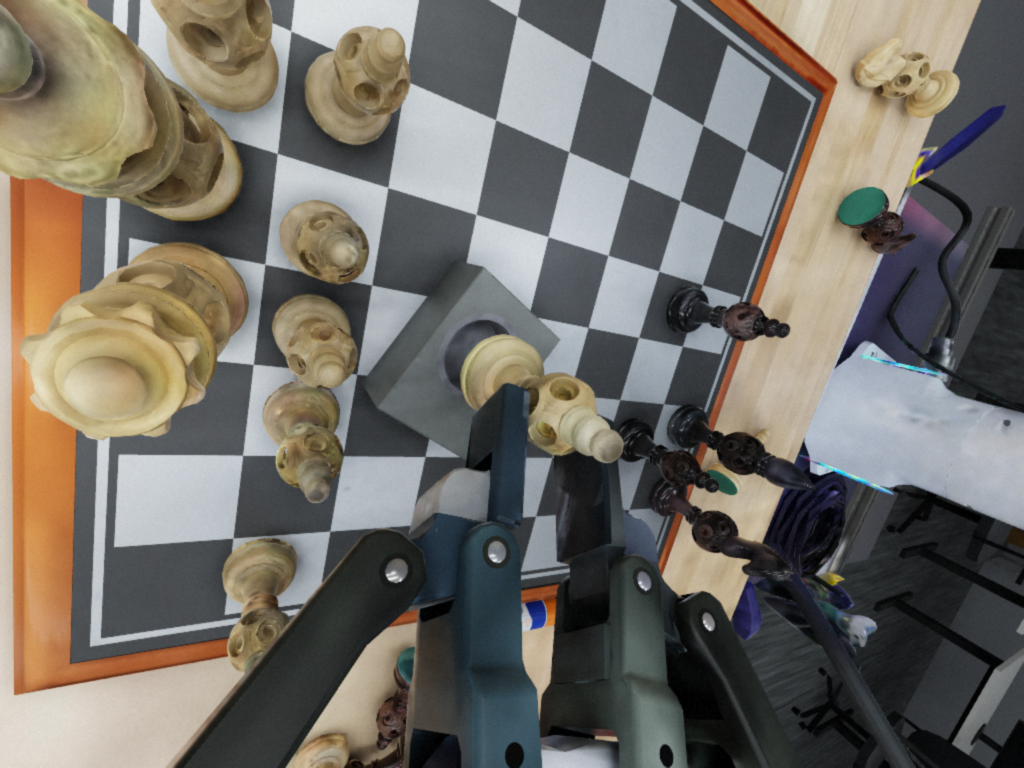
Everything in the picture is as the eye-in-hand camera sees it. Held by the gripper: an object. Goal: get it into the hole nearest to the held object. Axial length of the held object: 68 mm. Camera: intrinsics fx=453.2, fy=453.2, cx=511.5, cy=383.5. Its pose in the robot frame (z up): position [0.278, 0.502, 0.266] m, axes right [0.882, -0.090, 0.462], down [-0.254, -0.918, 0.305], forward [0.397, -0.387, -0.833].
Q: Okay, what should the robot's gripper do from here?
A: Swing the object's back end 3° right and 3° down in the image, pivoting on its leading end. Move the object 7.3 mm right and 3.5 mm down in the image. Then push it straight in.

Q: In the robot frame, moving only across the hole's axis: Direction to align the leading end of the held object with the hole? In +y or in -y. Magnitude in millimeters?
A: 4.2 mm -y

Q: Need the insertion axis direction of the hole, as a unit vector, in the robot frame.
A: [0.00, 0.00, -1.00]

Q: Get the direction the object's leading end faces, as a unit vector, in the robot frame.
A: [0.04, -0.05, -1.00]
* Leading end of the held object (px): (497, 374)
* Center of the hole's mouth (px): (480, 357)
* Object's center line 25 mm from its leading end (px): (530, 395)
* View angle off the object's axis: 28°
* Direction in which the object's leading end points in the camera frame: [-0.42, -0.27, 0.87]
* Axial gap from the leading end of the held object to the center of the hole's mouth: 31.5 mm
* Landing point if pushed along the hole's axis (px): (463, 352)
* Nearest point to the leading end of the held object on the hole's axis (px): (516, 380)
